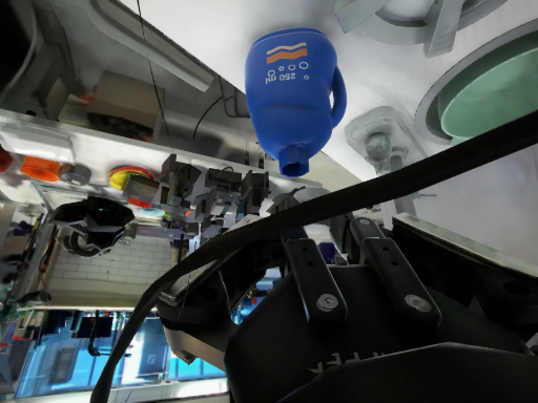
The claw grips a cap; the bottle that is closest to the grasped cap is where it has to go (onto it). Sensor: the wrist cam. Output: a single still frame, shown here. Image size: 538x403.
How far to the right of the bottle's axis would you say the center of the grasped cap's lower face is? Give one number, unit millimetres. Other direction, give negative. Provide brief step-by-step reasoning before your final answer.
Leading end at (312, 195), bottle at (294, 170)
Gap along the axis ≈ 12.9 mm
Pushed straight on, it lands at (310, 178)
Its miss has a component of 15.6 px to the right
Scale that way ≈ 1.53 px/mm
Offset = 15.6 / 1.53 = 10.2 mm
Answer: 10.2
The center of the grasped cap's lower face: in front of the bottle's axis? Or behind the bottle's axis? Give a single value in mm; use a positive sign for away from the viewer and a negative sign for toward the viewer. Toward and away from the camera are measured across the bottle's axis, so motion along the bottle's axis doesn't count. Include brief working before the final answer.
Leading end at (312, 195), bottle at (294, 170)
Gap along the axis ≈ 12.9 mm
Pushed straight on, it lands at (310, 178)
Its miss has a component of 10.0 px away from the viewer
Scale that way ≈ 0.77 px/mm
Offset = 10.0 / 0.77 = 13.0 mm
Answer: 13.0
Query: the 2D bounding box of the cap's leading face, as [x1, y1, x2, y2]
[293, 186, 331, 203]
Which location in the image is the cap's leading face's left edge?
(293, 196)
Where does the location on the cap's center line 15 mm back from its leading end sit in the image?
(314, 216)
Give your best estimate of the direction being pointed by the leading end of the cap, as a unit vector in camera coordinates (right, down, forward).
[0.00, -0.91, 0.41]
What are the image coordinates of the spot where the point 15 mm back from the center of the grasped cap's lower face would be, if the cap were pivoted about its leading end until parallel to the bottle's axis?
(314, 216)
